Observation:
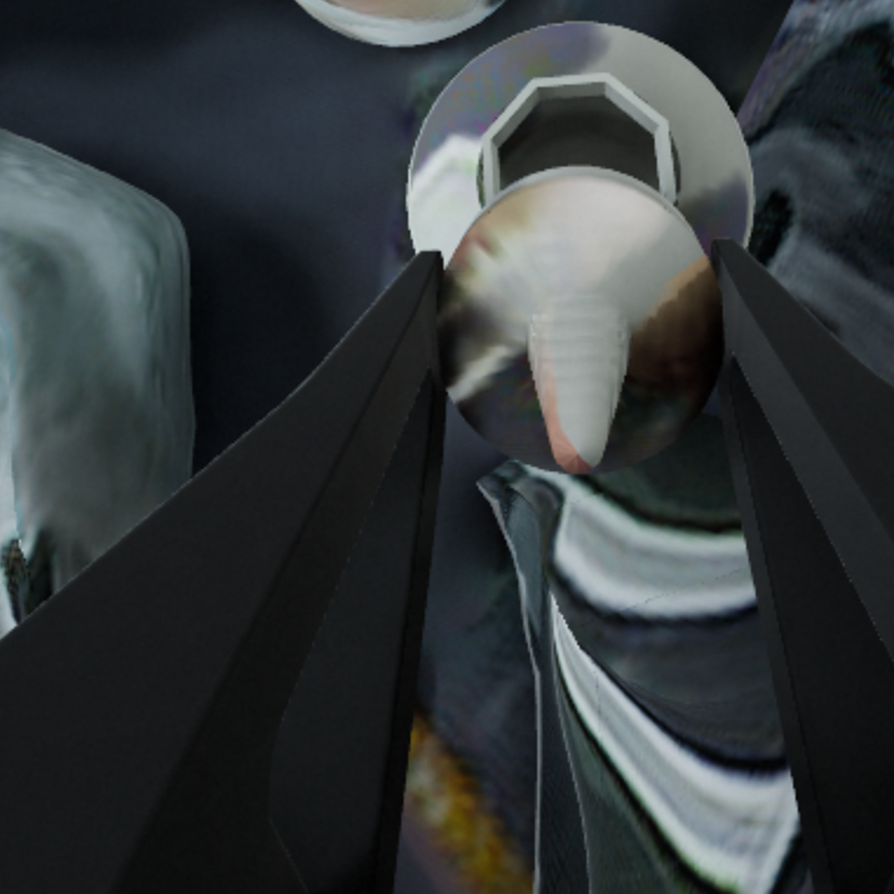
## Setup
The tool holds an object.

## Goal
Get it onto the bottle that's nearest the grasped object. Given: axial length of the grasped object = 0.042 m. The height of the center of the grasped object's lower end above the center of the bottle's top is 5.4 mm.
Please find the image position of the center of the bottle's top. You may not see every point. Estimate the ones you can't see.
(578, 167)
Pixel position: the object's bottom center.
(579, 294)
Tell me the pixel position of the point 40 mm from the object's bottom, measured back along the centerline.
(578, 444)
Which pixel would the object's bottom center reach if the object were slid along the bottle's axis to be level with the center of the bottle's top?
(579, 293)
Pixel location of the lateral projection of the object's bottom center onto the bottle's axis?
(578, 163)
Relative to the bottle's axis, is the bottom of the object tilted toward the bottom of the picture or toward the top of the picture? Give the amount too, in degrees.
up, 17 degrees
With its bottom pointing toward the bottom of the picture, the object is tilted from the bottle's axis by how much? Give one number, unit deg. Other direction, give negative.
-17
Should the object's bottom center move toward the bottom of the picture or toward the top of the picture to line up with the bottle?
up
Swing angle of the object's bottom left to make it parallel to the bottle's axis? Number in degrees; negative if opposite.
0
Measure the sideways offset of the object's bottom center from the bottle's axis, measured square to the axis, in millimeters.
19 mm
